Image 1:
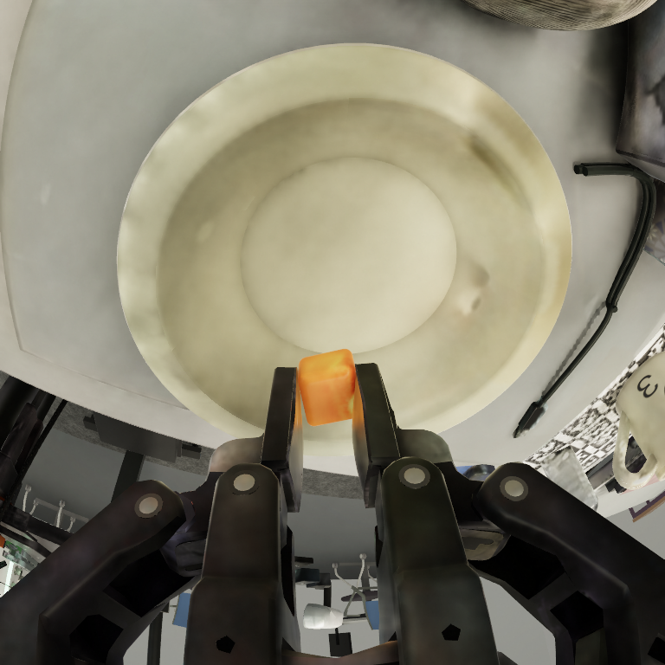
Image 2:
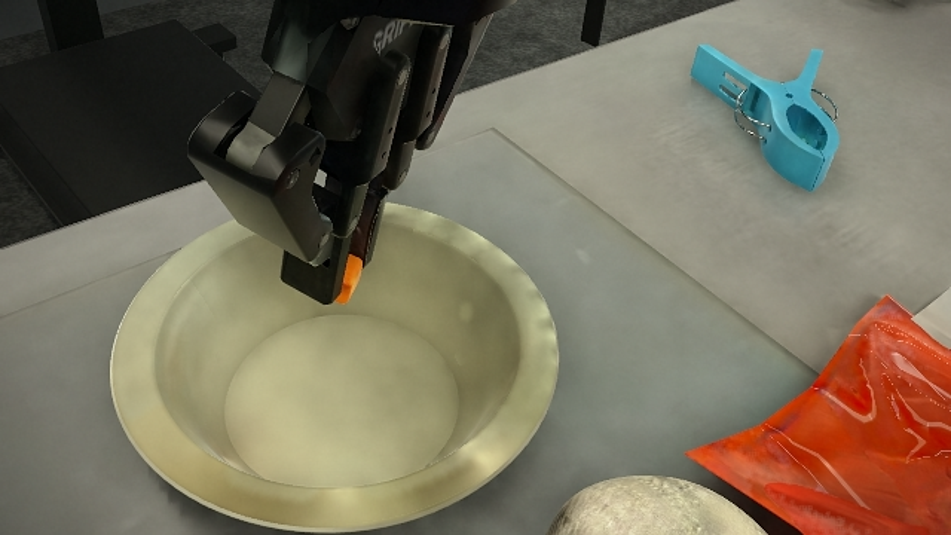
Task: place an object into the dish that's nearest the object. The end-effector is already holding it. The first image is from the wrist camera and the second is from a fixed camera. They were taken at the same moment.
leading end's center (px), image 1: [328, 375]
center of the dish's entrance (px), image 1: [364, 323]
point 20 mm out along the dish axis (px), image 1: [376, 367]
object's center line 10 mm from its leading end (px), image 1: [330, 398]
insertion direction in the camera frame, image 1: [-0.08, -0.61, 0.79]
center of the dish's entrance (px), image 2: [340, 334]
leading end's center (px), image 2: [327, 284]
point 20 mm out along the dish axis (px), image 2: [339, 295]
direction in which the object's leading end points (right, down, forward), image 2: [-0.16, 0.72, 0.68]
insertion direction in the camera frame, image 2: [-0.08, 0.73, 0.68]
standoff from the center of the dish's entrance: 9 mm
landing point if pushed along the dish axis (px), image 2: [328, 301]
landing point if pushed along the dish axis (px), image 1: [326, 356]
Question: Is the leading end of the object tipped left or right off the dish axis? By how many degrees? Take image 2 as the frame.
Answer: left, 5°
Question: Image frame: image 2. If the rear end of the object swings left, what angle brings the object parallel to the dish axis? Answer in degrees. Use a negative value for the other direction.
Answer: +5
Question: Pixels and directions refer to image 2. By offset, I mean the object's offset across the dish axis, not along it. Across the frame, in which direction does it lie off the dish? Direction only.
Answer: left
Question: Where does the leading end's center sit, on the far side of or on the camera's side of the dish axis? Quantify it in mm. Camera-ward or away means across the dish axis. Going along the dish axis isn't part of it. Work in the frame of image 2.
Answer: far side, 17 mm
